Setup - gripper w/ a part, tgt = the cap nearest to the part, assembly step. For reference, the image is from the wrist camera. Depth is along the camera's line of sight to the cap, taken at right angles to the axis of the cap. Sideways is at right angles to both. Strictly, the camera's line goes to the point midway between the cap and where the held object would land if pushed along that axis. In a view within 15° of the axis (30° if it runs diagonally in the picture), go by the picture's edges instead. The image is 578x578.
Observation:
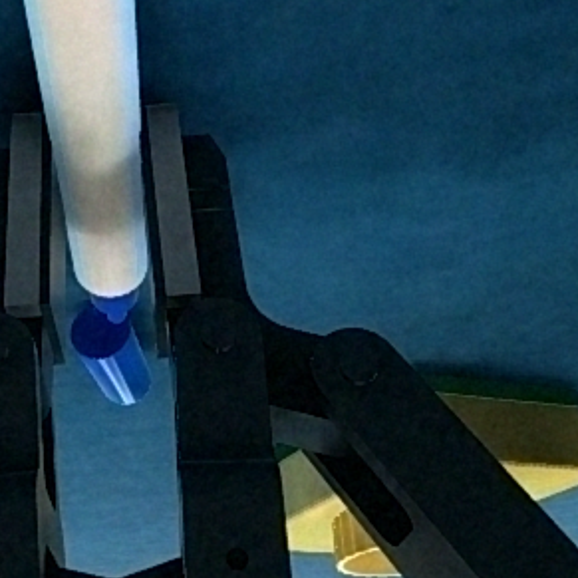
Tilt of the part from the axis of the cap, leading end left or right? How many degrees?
Left, 8°
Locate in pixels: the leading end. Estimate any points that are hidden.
(116, 315)
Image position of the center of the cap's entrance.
(100, 330)
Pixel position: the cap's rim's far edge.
(89, 308)
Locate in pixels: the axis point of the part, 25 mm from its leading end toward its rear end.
(110, 258)
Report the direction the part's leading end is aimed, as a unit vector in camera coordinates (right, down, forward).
[0.05, 0.55, 0.83]
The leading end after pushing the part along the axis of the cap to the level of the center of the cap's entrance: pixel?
(122, 327)
